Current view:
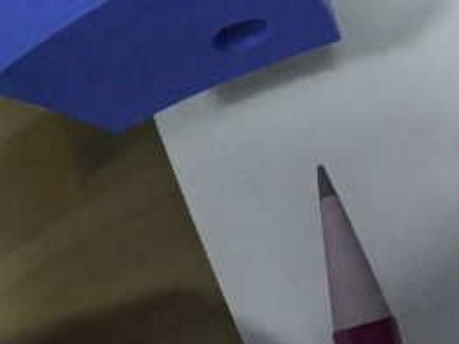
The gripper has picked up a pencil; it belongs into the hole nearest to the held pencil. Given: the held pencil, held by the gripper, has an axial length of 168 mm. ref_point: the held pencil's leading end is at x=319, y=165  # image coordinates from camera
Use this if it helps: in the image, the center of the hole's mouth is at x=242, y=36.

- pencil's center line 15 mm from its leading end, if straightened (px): x=351, y=277

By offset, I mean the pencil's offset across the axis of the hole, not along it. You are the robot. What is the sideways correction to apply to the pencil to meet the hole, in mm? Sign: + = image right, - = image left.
-5.2 mm

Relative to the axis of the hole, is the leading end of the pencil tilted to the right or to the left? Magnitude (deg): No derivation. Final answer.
0°

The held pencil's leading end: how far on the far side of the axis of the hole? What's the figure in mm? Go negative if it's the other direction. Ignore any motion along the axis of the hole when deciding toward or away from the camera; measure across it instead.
-7.9
